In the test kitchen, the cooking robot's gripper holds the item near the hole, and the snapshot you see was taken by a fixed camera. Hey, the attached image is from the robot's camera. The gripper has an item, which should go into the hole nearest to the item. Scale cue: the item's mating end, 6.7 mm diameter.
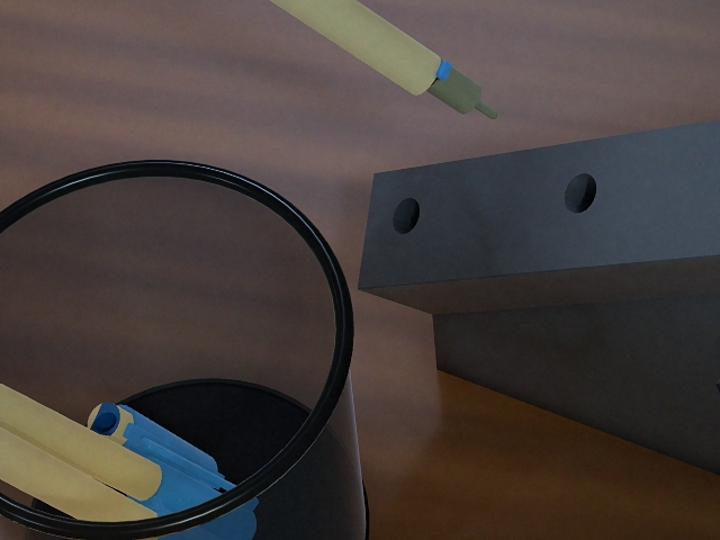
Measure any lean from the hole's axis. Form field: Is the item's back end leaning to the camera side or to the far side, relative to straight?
The back end leans 12.5° to the far side.
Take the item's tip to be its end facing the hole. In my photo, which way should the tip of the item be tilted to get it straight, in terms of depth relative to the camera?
Away from the camera
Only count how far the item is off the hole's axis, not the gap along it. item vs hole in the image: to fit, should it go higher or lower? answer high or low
low
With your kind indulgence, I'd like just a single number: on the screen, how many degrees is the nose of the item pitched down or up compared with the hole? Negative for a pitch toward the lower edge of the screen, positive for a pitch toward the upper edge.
-8.5°
